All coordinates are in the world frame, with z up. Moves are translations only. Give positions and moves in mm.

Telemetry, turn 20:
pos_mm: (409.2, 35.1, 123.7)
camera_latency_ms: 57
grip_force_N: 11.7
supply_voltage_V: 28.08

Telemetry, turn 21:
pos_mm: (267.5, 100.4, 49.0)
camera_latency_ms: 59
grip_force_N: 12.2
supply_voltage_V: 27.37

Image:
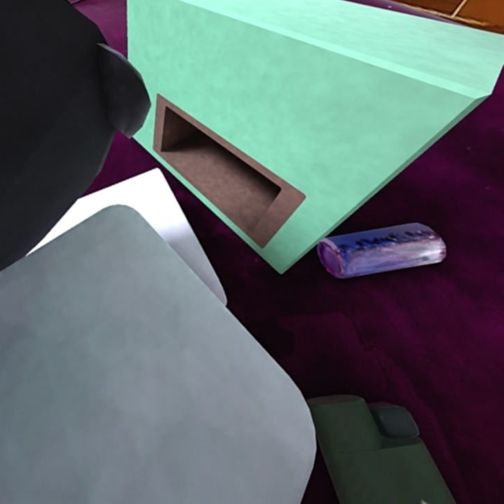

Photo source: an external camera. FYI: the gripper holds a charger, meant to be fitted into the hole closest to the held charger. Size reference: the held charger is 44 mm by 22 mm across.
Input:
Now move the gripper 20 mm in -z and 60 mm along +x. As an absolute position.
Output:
(327.5, 100.4, 29.0)
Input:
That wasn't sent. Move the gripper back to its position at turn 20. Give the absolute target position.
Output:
(409.2, 35.1, 123.7)
